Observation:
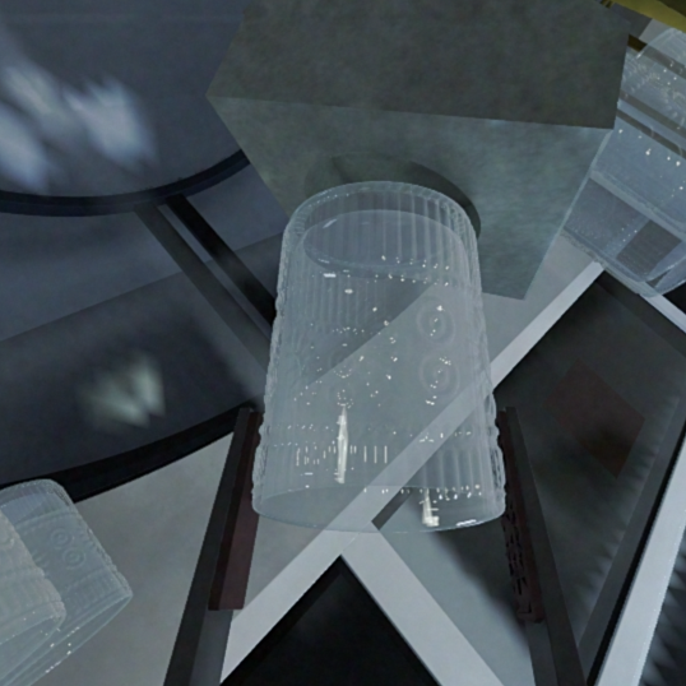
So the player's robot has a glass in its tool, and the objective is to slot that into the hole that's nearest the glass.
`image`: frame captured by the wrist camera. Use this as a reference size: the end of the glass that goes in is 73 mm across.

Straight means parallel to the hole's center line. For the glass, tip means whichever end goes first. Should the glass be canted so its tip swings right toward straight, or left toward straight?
Right
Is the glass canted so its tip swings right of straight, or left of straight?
Left
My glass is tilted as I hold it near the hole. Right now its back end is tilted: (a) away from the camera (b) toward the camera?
b
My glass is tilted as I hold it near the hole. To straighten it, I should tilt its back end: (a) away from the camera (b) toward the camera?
a
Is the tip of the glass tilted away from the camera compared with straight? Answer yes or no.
yes
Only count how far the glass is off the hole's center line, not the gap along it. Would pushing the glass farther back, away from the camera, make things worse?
No
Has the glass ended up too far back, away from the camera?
No
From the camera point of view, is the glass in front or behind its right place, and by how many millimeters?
In front, 7.3 mm
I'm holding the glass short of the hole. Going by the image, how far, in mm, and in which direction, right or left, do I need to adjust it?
2.2 mm, right
